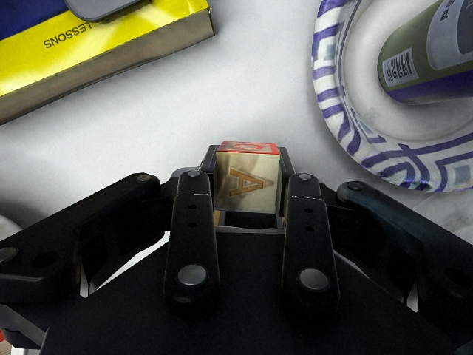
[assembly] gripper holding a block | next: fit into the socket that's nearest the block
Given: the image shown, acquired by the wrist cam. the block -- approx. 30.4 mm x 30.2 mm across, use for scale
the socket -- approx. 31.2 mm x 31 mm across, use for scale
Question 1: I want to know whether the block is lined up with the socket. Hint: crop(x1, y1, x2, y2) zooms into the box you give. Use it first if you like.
crop(140, 130, 320, 310)
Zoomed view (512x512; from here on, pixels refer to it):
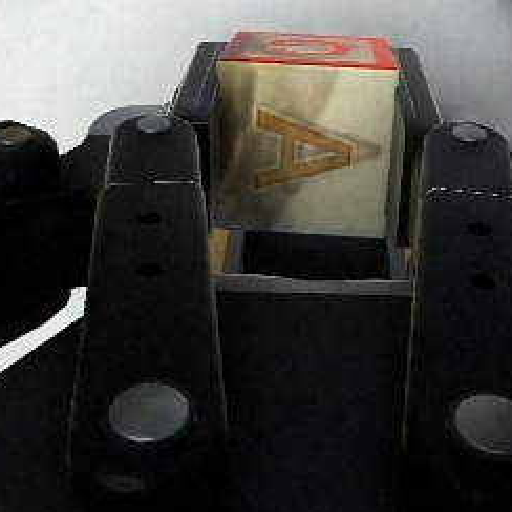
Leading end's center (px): (301, 203)
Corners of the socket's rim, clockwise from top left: (244, 225), (387, 234), (398, 340), (230, 329)
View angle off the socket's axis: 48 degrees
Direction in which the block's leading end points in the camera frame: [-0.04, 0.96, 0.29]
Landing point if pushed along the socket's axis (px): (296, 269)
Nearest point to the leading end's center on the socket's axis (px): (321, 211)
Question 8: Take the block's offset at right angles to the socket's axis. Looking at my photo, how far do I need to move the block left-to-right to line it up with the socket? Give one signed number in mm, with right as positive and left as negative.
+4.0 mm
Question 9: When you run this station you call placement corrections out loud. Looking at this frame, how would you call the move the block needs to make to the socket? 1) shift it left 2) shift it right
2
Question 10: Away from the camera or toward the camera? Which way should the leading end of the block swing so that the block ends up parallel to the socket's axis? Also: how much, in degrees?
Away, 15 degrees
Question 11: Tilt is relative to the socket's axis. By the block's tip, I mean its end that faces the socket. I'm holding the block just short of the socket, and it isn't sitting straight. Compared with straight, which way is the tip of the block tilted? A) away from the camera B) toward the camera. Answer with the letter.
B
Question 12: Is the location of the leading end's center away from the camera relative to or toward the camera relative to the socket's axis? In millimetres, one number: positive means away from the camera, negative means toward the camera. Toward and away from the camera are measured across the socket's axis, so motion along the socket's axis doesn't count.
2.1
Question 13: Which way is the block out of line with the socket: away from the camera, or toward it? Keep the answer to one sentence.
It is out of line away from the camera.
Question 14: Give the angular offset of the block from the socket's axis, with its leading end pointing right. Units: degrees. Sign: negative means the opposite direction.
1
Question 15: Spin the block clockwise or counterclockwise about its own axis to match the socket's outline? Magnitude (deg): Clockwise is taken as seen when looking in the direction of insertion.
Counterclockwise, 1 degree
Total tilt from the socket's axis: 15 degrees
